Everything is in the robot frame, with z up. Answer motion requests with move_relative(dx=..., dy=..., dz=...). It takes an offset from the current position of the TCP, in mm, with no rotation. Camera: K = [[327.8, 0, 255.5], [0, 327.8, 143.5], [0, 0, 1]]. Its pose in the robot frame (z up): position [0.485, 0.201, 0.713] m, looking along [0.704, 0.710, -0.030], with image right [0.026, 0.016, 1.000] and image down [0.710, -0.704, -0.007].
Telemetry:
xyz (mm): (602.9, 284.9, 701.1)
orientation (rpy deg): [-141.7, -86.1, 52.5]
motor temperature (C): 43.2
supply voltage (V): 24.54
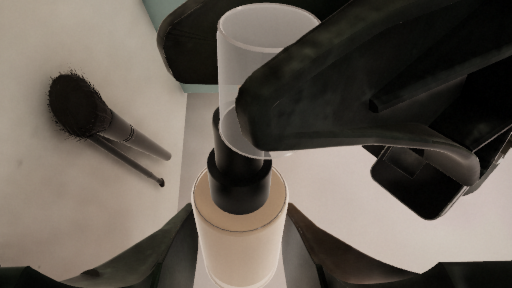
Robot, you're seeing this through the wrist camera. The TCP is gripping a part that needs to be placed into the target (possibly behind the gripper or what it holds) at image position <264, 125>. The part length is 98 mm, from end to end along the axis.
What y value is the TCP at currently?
284.9

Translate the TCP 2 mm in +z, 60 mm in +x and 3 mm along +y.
move_relative(dx=60.0, dy=3.0, dz=2.0)
